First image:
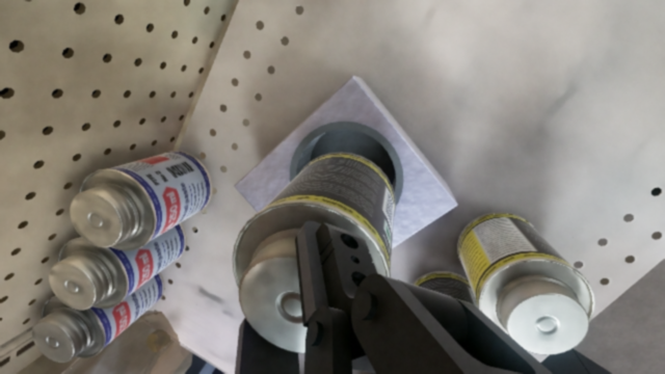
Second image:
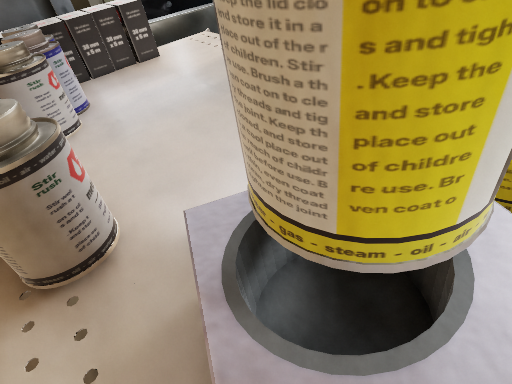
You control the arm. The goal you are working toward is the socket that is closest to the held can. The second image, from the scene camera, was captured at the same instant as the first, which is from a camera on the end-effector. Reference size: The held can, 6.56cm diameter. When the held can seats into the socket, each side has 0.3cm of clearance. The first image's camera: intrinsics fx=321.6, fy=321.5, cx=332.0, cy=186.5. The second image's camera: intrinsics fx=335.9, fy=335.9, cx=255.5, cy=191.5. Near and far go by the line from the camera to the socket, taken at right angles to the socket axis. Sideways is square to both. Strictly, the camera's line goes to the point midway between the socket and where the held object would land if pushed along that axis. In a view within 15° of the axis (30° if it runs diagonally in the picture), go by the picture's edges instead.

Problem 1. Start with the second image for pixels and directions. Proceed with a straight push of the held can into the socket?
No. Swing the held can's tail end 3° to the left, pivoting on its leading end. Shift the held can 7.4 mm to the left. Then guide it straight in.
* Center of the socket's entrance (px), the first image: (344, 179)
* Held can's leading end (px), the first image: (342, 202)
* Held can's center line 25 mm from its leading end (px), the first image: (334, 219)
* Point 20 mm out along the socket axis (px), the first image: (339, 187)
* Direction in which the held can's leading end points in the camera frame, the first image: [0.21, -0.33, 0.92]
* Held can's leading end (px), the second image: (359, 179)
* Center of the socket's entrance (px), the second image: (336, 251)
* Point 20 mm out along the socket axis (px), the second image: (334, 209)
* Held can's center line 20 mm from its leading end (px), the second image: (364, 118)
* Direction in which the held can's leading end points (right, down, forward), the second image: [0.13, 0.75, 0.64]
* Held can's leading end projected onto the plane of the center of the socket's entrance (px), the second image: (358, 248)
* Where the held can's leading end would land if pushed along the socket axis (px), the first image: (349, 189)
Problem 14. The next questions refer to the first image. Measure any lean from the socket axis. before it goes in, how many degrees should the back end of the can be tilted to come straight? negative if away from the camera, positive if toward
+3°
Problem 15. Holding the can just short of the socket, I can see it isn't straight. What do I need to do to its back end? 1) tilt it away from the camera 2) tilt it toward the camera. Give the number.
2
